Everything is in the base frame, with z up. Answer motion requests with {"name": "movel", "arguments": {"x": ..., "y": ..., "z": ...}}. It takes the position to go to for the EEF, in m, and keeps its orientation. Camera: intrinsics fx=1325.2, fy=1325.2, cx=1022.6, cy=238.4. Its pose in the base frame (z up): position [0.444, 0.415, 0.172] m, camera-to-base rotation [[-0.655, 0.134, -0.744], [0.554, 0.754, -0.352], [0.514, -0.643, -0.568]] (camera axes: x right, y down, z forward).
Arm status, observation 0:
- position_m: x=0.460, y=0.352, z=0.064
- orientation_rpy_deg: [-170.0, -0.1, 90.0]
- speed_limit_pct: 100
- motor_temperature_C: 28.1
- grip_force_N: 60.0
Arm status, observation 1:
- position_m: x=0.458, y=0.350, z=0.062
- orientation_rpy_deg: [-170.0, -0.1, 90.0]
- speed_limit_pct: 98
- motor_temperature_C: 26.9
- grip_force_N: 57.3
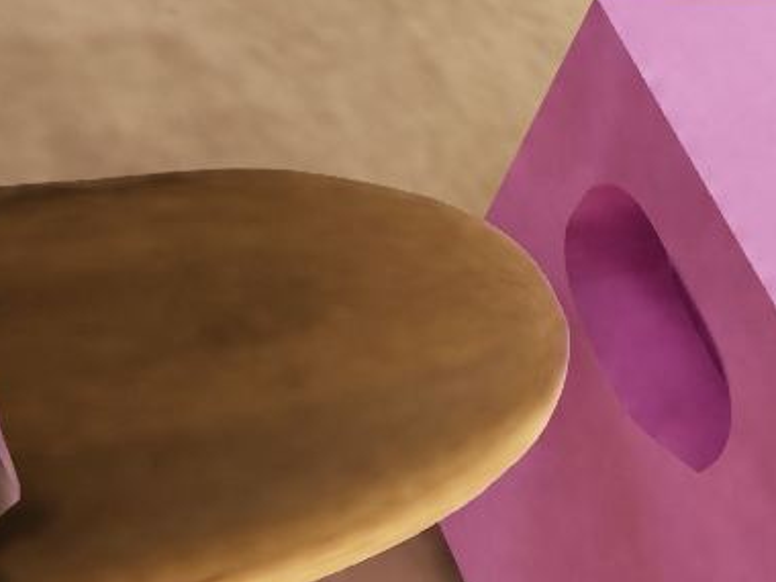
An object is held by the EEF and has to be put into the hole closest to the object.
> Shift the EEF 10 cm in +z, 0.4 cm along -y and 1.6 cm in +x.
{"name": "movel", "arguments": {"x": 0.474, "y": 0.346, "z": 0.162}}

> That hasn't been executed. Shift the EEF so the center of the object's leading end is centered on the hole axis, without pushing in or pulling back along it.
{"name": "movel", "arguments": {"x": 0.458, "y": 0.353, "z": 0.061}}

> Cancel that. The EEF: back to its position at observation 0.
{"name": "movel", "arguments": {"x": 0.460, "y": 0.352, "z": 0.064}}

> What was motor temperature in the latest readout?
26.9 C
